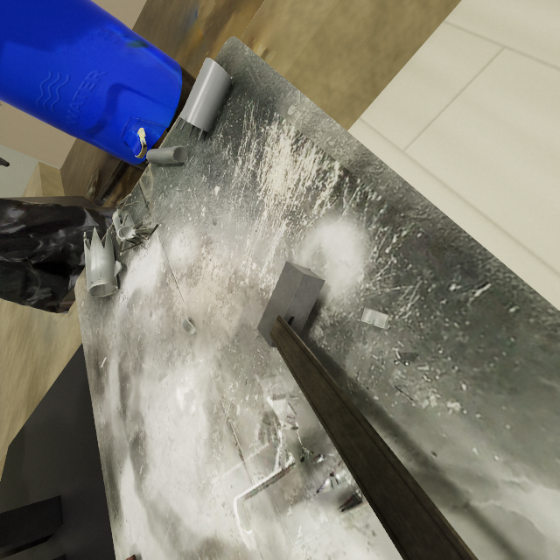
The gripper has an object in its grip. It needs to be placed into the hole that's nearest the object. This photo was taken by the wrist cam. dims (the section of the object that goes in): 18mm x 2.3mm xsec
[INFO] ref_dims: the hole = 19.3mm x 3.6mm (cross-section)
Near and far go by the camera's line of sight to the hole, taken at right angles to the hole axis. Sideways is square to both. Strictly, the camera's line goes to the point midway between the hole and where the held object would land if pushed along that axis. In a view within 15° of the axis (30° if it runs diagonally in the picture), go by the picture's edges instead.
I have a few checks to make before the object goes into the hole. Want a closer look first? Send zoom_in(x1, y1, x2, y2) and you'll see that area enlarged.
zoom_in(210, 280, 310, 380)
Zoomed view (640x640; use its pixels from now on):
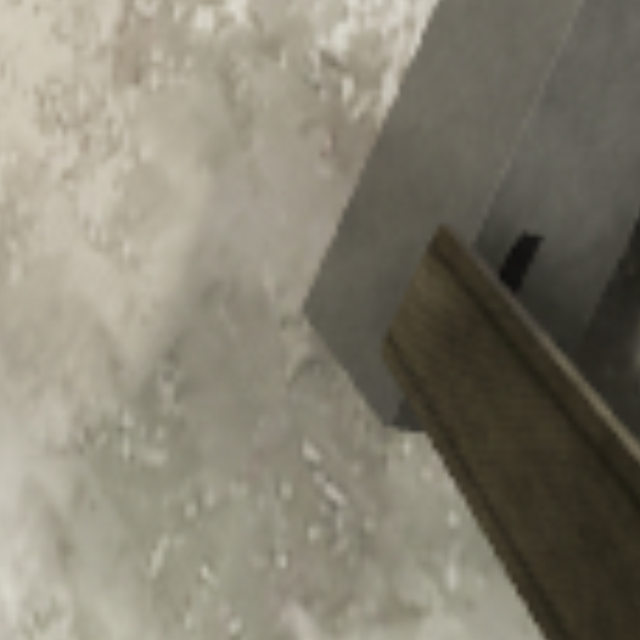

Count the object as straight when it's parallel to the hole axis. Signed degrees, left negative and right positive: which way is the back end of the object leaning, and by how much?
-3°

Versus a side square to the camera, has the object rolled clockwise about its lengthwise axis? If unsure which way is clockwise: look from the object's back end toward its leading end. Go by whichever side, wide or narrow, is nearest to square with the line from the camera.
No

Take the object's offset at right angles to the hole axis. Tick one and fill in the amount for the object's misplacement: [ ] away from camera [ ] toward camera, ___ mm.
Toward camera, 11.7 mm
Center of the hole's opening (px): (498, 305)
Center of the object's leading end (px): (415, 290)
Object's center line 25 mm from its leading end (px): (501, 414)
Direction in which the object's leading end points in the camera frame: [-0.36, -0.39, 0.85]
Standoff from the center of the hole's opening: 2.4 mm
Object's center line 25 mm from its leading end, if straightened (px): (513, 407)
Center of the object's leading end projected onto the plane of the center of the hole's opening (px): (407, 279)
